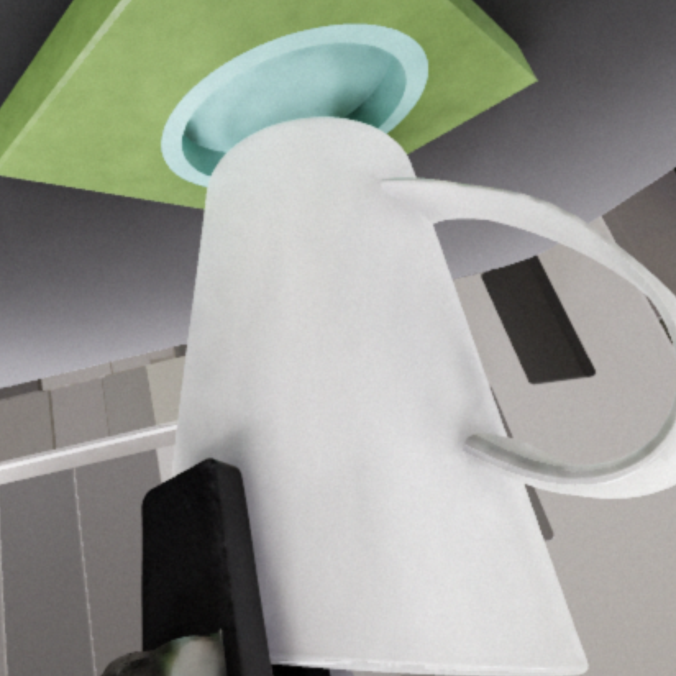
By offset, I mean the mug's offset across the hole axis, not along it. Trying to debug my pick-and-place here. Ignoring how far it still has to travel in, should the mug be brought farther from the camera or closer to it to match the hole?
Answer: Closer
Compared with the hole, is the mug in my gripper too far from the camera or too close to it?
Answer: It's too far from the camera.
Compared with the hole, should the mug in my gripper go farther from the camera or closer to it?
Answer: It should go closer to the camera.
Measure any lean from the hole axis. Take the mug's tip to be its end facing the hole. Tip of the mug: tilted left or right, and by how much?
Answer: Right by 8.6°
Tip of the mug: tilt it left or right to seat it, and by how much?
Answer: Left by 8.6°
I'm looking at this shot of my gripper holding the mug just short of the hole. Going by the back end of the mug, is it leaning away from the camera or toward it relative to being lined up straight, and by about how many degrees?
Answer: Toward the camera, 18.1°
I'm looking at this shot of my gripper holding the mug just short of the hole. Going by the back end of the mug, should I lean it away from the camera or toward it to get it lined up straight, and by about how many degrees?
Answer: Away from the camera, 18.1°
